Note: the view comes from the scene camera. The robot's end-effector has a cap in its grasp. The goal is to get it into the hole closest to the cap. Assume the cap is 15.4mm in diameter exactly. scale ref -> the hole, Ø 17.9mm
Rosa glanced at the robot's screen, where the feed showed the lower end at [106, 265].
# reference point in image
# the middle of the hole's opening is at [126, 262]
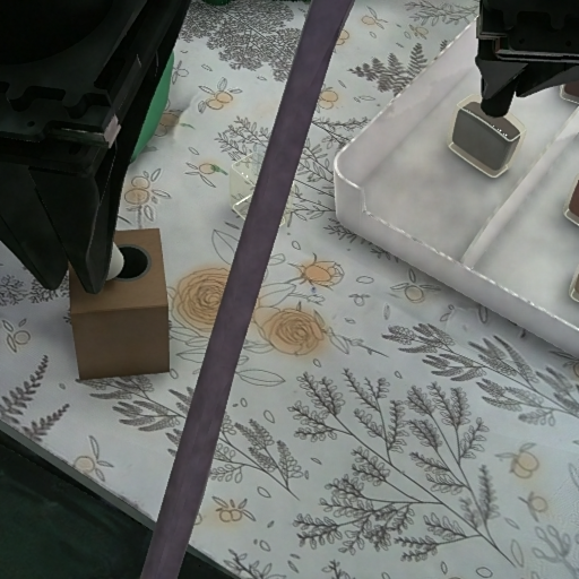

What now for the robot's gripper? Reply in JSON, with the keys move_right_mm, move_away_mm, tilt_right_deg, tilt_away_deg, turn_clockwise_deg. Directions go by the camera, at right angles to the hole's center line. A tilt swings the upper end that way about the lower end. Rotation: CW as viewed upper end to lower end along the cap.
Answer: {"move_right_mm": 8.3, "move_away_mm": 5.8, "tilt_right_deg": 17, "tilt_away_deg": 8, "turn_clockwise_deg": 0}
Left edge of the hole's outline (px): [105, 264]
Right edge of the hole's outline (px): [147, 261]
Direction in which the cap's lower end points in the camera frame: [0.19, 0.47, 0.86]
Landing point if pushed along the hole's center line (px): [107, 274]
